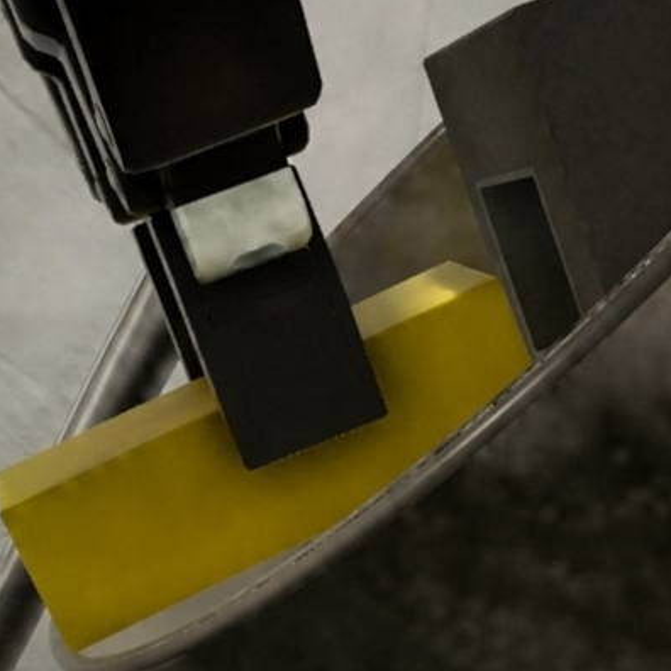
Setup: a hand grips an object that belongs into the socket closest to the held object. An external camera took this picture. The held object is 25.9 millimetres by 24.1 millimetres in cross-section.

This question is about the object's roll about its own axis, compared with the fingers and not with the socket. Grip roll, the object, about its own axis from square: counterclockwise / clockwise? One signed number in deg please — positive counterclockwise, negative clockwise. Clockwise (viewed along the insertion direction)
-7
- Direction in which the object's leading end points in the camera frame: [0.89, -0.43, 0.11]
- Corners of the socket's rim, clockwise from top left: (479, 188), (533, 175), (595, 358), (535, 352)

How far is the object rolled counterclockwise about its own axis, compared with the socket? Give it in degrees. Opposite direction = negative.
-7
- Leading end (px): (501, 338)

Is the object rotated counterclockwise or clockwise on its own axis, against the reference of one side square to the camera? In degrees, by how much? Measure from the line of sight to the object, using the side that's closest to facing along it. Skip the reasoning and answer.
15° clockwise
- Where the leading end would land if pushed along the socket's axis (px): (555, 316)
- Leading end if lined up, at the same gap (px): (480, 290)
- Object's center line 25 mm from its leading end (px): (357, 406)
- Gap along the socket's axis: 9.3 mm
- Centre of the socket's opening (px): (534, 269)
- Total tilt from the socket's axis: 4°
